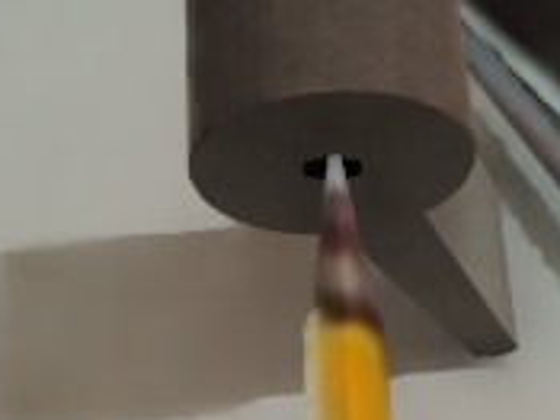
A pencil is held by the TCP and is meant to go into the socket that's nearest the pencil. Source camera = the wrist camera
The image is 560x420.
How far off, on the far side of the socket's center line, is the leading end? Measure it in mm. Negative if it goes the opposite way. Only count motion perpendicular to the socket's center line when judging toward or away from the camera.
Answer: -6
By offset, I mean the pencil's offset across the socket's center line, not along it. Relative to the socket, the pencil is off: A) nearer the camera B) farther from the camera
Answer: A
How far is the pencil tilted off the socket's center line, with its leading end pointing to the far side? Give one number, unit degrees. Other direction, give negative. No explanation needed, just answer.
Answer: 0
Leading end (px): (334, 157)
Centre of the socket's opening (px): (332, 168)
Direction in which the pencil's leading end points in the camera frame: [-0.02, -0.87, 0.50]
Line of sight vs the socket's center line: 60°
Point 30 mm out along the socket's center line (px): (346, 373)
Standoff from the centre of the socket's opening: 2 mm
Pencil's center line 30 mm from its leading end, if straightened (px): (349, 368)
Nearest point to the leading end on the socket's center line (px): (333, 180)
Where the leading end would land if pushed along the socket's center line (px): (333, 146)
